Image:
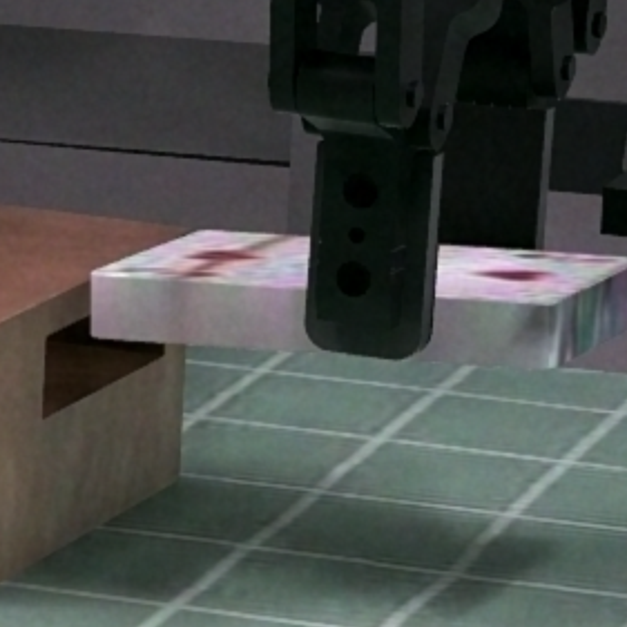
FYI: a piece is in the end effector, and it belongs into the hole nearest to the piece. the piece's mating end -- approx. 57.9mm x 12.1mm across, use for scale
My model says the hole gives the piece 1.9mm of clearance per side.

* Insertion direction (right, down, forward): [-0.91, -0.11, 0.41]
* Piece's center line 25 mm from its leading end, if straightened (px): [267, 298]
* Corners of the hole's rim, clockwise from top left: [45, 336], [168, 275], [164, 356], [41, 420]
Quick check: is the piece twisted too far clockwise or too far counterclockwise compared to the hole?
clockwise
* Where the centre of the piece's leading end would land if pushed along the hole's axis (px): [114, 278]
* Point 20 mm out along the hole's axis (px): [205, 360]
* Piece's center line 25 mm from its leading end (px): [268, 290]
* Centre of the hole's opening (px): [106, 346]
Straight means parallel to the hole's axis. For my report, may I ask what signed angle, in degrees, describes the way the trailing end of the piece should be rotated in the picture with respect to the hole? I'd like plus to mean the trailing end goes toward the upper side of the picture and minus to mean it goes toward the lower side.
-3°
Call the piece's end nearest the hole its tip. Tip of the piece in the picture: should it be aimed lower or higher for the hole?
higher
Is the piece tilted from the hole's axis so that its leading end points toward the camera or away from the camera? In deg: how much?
0 deg
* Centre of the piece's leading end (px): [142, 282]
